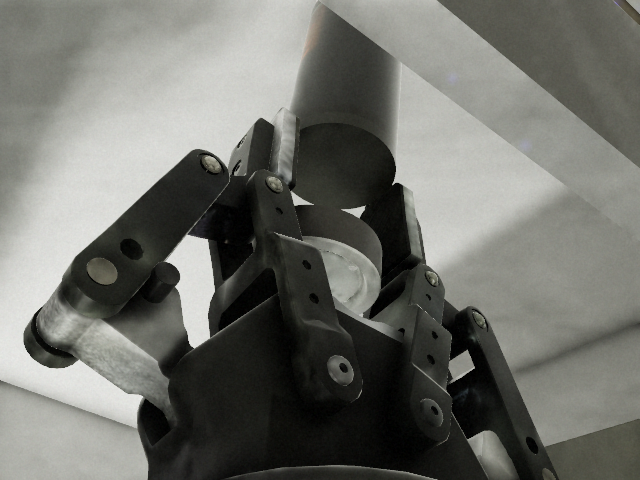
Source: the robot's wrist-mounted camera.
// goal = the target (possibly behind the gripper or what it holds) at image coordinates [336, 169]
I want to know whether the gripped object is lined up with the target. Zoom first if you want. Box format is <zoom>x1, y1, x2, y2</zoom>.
<zoom>180, 80, 420, 320</zoom>
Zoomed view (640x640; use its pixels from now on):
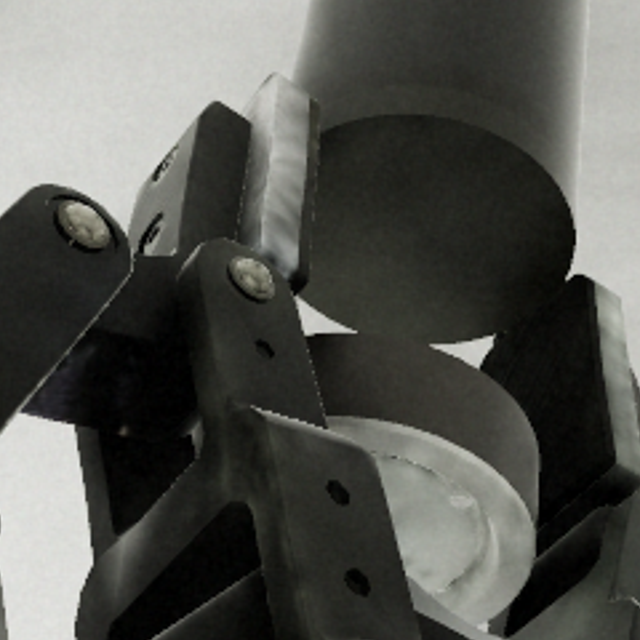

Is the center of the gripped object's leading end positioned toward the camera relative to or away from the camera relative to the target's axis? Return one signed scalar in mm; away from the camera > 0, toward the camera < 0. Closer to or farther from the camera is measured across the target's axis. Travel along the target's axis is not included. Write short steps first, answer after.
Leading end at [362, 456], target at [416, 238]
Gap along the axis ≈ 35.1 mm
Pushed straight on, it lands at [392, 243]
Its miss has a component of 8.9 px away from the camera
Scale that way ≈ 5.65 px/mm
Offset = 8.9 / 5.65 = 1.6 mm
So: 1.6

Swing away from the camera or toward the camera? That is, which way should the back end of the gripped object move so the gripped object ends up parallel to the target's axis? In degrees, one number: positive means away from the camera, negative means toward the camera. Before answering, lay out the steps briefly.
If it were straight, the gripped object would be seen about 52° from end-on
It's seen about 50° from end-on
Its back end leans 52 - 50 = 2° toward the camera, so its leading end points away from the camera
So: 2

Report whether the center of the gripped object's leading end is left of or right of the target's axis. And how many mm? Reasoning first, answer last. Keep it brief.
Leading end at [362, 456], target at [416, 238]
Gap along the axis ≈ 35.1 mm
Pushed straight on, it lands at [392, 243]
Its miss has a component of 22.9 px left
Scale that way ≈ 7.83 px/mm
Offset = 22.9 / 7.83 = 2.9 mm
So: Left, 2.9 mm
